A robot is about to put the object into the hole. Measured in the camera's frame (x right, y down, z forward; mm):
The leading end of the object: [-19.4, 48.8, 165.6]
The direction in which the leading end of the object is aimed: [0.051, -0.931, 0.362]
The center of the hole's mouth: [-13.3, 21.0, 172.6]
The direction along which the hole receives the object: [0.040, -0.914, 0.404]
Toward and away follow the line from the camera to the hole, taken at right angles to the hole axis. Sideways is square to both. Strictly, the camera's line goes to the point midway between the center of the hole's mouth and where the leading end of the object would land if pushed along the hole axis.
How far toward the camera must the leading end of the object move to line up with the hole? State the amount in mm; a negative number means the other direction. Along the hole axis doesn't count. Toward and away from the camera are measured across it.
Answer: +5.4
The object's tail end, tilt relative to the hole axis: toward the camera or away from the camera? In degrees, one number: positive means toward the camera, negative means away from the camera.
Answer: -3
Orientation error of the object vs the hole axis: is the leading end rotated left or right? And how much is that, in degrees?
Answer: 0°
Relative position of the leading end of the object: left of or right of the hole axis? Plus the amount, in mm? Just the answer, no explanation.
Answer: 4.4 mm left
